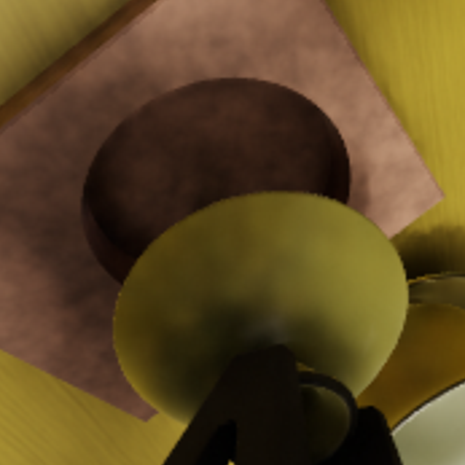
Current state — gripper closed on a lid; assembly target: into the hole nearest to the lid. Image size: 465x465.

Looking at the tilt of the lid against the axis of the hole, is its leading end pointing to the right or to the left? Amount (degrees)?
5° right
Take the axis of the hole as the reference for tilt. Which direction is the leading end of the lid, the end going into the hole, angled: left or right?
right
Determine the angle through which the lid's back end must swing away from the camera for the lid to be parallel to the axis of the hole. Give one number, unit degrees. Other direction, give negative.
8
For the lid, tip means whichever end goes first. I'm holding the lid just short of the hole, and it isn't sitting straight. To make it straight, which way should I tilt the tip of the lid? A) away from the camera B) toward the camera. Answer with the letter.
B
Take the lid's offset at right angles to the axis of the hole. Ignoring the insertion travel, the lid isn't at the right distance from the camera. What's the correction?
Bring it closer to the camera.
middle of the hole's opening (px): [226, 205]
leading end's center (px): [267, 320]
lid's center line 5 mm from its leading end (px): [270, 334]
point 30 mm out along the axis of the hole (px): [250, 272]
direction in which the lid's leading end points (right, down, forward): [-0.19, -0.37, 0.91]
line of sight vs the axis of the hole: 36°
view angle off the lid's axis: 41°
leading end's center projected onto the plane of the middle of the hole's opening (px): [241, 245]
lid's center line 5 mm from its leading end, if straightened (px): [272, 335]
